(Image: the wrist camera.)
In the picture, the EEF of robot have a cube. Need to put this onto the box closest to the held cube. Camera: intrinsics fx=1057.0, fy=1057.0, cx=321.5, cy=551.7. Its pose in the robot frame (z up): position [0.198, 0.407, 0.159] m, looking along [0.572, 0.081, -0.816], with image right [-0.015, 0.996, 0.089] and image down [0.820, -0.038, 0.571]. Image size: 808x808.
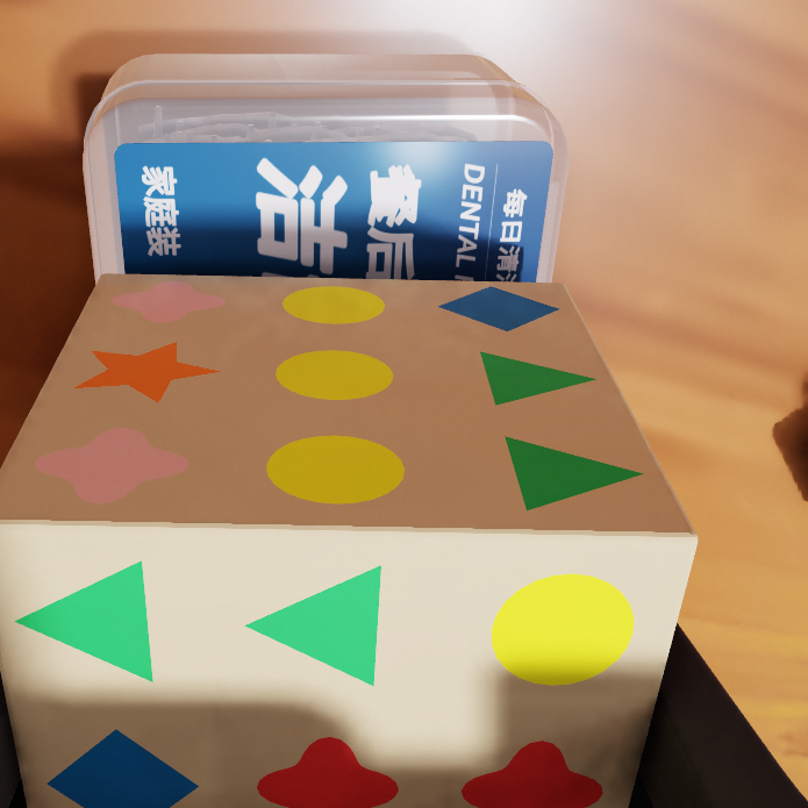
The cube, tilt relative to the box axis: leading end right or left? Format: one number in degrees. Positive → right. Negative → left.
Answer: 5
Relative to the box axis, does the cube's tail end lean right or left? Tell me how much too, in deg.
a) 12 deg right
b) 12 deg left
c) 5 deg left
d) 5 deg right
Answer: c
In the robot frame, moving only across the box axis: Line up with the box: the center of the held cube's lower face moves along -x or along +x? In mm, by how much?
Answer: -x, 0.5 mm
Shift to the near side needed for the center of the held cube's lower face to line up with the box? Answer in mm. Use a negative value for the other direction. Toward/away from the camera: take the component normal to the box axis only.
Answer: 0.4
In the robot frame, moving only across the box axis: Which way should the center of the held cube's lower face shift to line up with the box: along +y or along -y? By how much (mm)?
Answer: +y, 0.5 mm
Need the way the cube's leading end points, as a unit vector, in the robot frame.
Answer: [0.01, 0.09, -1.00]
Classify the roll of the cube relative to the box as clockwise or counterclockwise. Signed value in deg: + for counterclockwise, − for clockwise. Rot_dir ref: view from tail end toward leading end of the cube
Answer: 0
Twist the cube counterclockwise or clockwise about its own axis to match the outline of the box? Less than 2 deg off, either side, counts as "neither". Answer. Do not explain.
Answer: neither
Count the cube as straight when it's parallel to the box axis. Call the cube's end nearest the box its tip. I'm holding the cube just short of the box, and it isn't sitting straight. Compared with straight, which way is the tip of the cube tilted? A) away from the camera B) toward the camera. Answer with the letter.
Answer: A
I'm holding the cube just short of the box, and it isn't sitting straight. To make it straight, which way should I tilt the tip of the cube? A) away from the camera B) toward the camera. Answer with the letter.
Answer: B
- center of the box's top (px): (325, 444)
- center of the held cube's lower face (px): (328, 478)
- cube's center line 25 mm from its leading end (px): (327, 589)
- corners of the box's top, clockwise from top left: (73, 103), (581, 101), (497, 676), (140, 693)
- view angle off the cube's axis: 30 deg
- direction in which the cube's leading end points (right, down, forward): [0.00, -0.56, 0.83]
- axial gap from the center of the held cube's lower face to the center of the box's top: 8.4 mm
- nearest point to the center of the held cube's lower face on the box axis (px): (331, 474)
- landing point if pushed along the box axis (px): (322, 447)
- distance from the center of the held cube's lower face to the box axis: 0.7 mm
